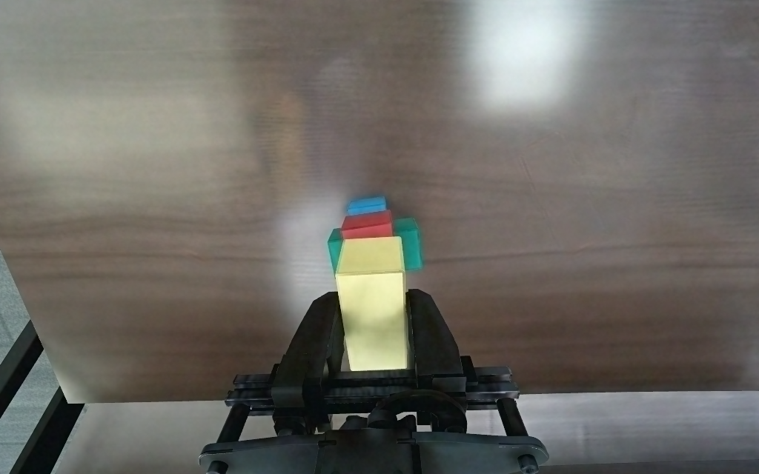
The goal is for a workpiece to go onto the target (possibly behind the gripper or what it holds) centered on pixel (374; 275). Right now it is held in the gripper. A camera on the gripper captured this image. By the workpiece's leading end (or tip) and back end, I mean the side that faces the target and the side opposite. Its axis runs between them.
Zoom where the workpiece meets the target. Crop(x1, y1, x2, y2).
crop(290, 190, 470, 370)
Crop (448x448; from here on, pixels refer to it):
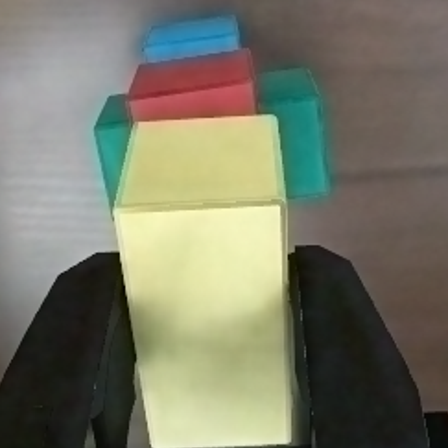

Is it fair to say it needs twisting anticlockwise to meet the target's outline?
Yes

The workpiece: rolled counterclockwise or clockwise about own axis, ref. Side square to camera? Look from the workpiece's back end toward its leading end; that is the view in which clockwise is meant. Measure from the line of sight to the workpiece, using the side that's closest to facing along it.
Counterclockwise

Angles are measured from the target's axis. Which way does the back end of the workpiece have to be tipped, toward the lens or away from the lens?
Toward the lens

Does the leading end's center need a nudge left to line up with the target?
Yes

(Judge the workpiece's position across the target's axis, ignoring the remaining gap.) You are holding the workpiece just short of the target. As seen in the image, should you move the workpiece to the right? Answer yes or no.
No

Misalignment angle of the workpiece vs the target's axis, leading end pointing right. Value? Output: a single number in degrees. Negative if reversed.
0

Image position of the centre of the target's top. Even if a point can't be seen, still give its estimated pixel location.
[210, 213]

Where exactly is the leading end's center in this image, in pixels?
[213, 241]

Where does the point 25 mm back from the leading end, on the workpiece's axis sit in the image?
[212, 327]

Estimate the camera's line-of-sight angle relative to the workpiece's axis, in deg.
39°

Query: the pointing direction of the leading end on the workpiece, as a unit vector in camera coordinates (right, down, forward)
[-0.01, -0.50, 0.87]

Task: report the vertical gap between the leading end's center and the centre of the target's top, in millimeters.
13.5 mm

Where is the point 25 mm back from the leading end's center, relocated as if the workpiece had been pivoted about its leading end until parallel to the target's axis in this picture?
[213, 306]

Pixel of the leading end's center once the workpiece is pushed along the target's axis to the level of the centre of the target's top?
[213, 213]

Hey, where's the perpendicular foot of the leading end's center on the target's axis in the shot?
[210, 241]

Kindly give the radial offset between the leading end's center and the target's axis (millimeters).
0.7 mm
